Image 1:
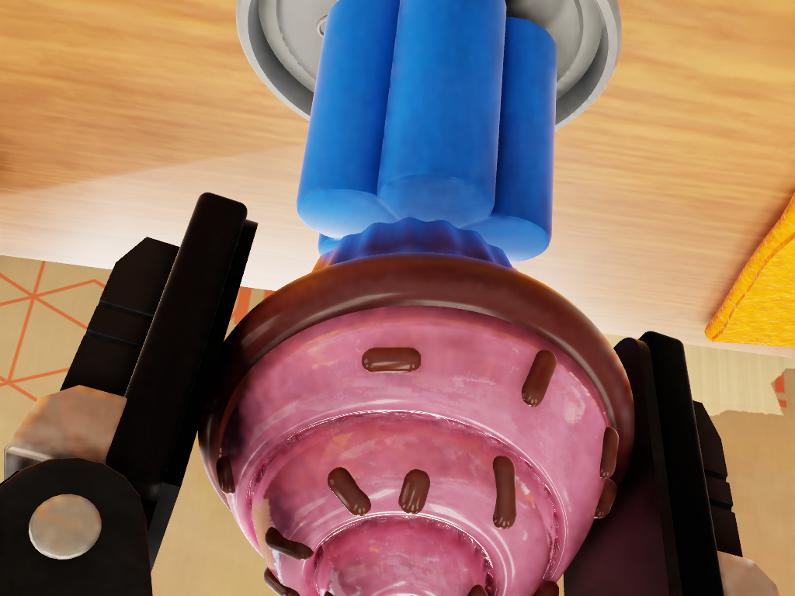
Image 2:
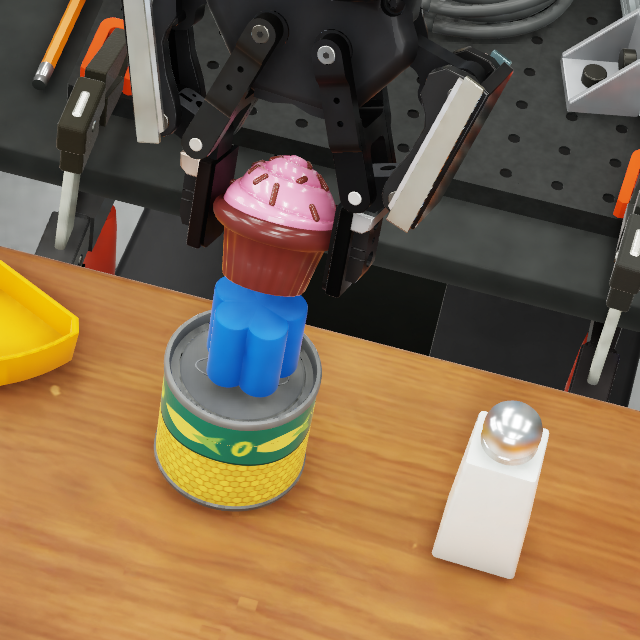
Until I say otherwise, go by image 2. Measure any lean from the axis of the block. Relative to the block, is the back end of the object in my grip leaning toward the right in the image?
Yes
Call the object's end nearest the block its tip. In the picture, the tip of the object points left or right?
left
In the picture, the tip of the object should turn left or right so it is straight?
right
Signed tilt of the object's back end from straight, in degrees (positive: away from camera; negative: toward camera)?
+32°
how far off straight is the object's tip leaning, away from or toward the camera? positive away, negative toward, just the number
-32°
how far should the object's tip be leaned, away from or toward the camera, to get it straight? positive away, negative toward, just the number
+32°
